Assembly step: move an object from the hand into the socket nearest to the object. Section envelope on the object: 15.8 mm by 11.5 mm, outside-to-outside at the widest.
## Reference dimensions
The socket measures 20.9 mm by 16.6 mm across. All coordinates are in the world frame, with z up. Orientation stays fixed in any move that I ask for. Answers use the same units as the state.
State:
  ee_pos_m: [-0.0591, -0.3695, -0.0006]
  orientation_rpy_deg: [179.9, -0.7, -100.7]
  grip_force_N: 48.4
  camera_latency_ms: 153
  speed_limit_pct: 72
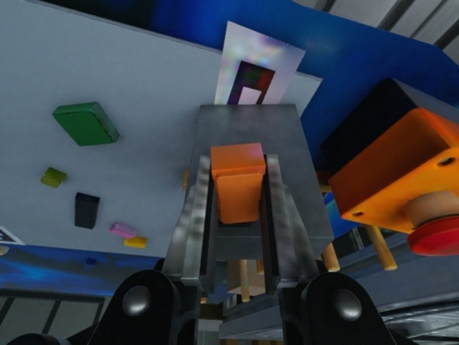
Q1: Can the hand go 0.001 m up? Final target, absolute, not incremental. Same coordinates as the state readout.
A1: [-0.0591, -0.3695, 0.0004]
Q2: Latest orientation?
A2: [179.9, -0.7, -100.7]
